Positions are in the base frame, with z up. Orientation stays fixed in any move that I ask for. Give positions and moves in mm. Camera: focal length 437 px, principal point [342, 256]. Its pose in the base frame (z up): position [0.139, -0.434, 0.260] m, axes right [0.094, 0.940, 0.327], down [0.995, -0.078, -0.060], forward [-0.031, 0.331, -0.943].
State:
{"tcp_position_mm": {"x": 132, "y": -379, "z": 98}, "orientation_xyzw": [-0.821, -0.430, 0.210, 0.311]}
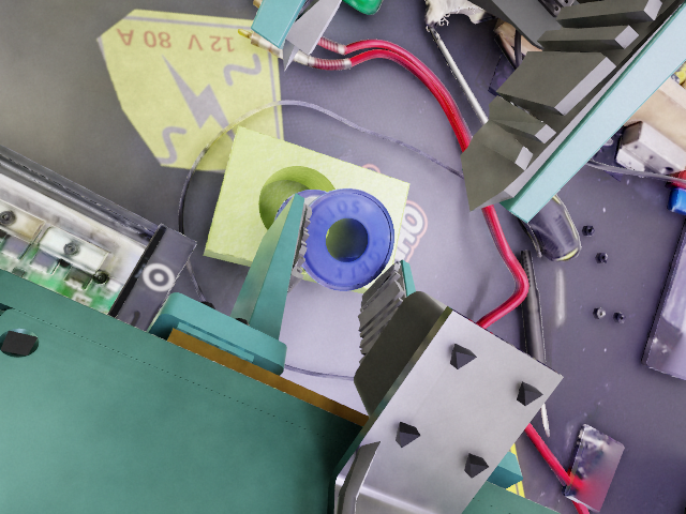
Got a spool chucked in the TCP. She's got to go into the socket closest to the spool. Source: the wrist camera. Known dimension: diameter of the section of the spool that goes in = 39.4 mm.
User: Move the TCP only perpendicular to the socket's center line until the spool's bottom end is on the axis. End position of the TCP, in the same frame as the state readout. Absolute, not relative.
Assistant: {"x": 119, "y": -382, "z": 98}
